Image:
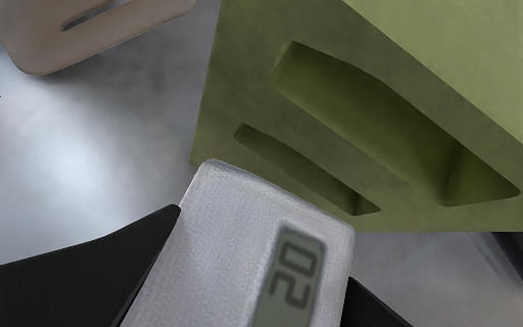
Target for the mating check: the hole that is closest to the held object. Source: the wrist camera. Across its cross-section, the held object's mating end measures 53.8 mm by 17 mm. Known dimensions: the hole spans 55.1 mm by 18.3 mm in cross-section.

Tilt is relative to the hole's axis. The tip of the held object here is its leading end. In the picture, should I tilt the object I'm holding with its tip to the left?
No
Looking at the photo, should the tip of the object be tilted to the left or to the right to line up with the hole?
To the right.
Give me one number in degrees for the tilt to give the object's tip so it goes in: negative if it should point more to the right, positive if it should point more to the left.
-7°
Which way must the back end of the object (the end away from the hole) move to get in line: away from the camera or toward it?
Away from the camera
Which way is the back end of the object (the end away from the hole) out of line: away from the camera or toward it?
Toward it
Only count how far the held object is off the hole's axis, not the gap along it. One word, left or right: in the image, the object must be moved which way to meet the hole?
right
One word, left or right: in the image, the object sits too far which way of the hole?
left
